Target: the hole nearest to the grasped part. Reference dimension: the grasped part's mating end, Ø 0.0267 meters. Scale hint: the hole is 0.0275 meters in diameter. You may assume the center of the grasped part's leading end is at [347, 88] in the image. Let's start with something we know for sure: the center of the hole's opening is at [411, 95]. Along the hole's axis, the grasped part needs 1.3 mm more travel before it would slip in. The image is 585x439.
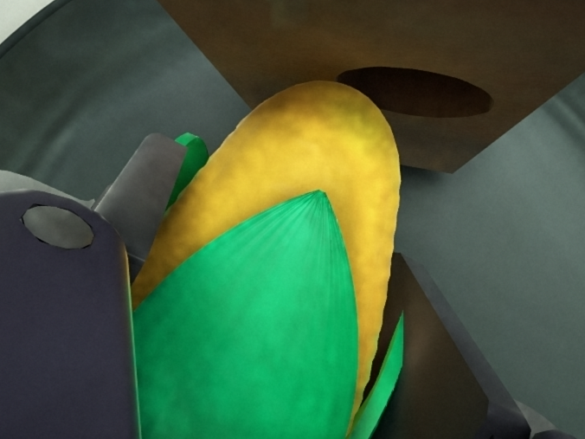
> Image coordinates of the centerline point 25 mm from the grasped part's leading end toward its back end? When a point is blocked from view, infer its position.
[290, 227]

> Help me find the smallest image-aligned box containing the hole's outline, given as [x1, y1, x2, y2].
[334, 66, 493, 117]

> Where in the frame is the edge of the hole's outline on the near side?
[421, 69]

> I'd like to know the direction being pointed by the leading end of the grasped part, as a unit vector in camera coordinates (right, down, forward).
[0.38, -0.89, 0.25]

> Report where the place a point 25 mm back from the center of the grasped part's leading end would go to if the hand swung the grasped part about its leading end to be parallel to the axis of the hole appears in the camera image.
[319, 236]

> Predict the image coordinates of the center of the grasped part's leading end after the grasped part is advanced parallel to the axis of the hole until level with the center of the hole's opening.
[348, 81]

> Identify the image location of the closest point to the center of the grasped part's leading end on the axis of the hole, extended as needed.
[409, 102]

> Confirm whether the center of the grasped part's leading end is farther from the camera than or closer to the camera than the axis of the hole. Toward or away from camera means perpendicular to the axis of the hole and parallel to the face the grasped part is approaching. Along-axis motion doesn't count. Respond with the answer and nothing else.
closer

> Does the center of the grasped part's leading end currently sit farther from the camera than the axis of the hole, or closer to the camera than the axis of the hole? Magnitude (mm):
2.2 mm closer

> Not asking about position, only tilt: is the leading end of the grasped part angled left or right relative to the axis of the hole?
right

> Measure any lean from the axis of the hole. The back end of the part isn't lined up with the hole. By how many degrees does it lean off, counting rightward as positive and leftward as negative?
-11°

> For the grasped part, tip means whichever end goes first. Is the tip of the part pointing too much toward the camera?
No

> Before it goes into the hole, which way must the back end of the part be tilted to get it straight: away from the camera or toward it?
The back end must be tilted 3° away from the camera.
